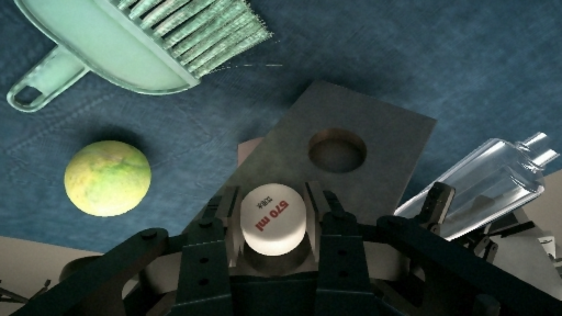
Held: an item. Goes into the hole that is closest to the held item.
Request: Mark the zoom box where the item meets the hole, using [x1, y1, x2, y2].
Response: [210, 166, 360, 316]
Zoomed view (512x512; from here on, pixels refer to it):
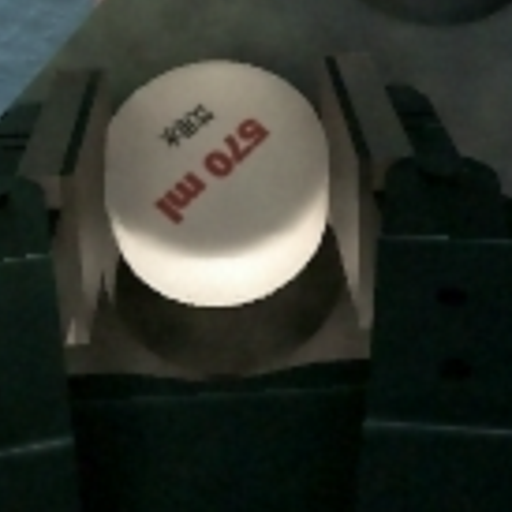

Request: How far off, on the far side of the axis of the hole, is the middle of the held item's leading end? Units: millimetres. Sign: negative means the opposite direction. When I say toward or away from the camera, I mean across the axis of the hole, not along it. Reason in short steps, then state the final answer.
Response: Leading end at [220, 206], hole at [225, 251]
Gap along the axis ≈ 2.7 mm
Pushed straight in, it lands at [221, 214]
Its miss has a component of 36.9 px further from the camera
Scale that way ≈ 6.12 px/mm
Offset = 36.9 / 6.12 = 6.0 mm
Final answer: 6.0
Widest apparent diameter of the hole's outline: 246 px
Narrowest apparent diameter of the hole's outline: 228 px
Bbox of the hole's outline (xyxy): [103, 144, 347, 373]
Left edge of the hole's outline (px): [104, 273]
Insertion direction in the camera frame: [0.05, 0.61, 0.79]
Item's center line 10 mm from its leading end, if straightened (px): [215, 176]
